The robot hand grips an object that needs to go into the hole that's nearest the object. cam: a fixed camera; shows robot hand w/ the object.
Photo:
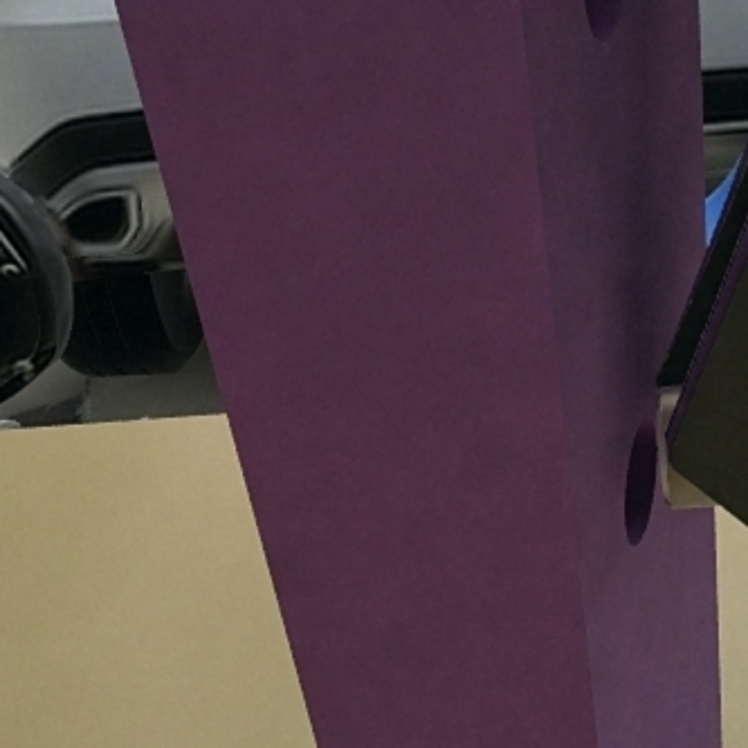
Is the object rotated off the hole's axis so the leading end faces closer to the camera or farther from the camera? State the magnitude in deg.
Closer, 10 degrees
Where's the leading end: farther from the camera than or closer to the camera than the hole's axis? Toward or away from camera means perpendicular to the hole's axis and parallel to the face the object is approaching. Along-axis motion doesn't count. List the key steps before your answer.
Leading end at x=661, y=448, hole at x=641, y=481
Gap along the axis ≈ 3.1 mm
Pushed straight in, it lands at x=629, y=445
Its miss has a component of 15.8 px closer to the camera
Scale that way ≈ 2.31 px/mm
Offset = 15.8 / 2.31 = 6.8 mm
Answer: Closer
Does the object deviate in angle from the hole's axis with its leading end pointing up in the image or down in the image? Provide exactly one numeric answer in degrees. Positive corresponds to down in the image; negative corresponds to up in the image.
10
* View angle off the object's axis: 88 degrees
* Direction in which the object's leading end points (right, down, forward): [-0.97, 0.08, 0.24]
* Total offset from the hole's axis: 7.7 mm
